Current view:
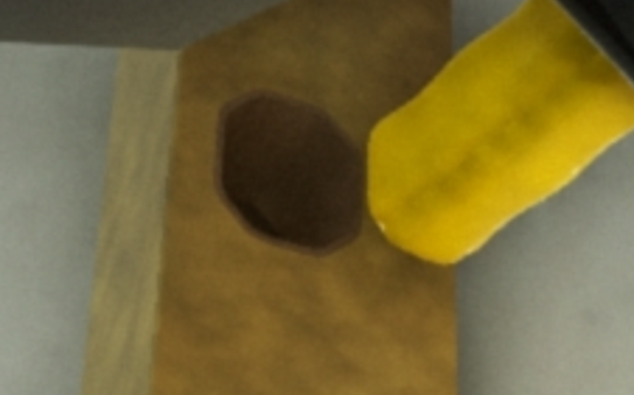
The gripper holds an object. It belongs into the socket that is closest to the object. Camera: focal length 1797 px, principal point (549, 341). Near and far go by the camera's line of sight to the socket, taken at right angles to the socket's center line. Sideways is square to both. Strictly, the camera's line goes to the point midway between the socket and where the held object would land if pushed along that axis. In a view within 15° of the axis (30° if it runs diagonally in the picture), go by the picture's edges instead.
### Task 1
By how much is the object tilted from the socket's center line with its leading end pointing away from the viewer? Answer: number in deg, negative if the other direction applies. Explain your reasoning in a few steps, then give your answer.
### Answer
If it were straight, the object would be seen about 44° from end-on
It's seen about 50° from end-on
Its rear end leans 50 - 44 = 6° away from the viewer, so its leading end points toward the viewer
Answer: -6
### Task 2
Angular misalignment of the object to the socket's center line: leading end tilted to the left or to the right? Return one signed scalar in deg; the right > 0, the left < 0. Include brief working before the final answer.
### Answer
Leading end at (407, 202)
20 mm back along its center line: (568, 73)
If it were straight, that would be at (534, 61)
The difference has a component of 34.7 px to the right
At about 13.62 px/mm, that's 34.7 / 13.62 = 2.5 mm
Its rear end leans asin(2.5 / 20) = 7° that way, so its leading end points to the left
Answer: -7
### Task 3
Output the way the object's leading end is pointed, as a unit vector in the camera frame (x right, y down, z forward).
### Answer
[-0.65, 0.43, 0.63]
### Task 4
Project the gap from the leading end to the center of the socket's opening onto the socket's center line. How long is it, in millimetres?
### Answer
3.1 mm
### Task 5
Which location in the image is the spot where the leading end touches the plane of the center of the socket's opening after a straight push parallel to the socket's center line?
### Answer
(390, 222)
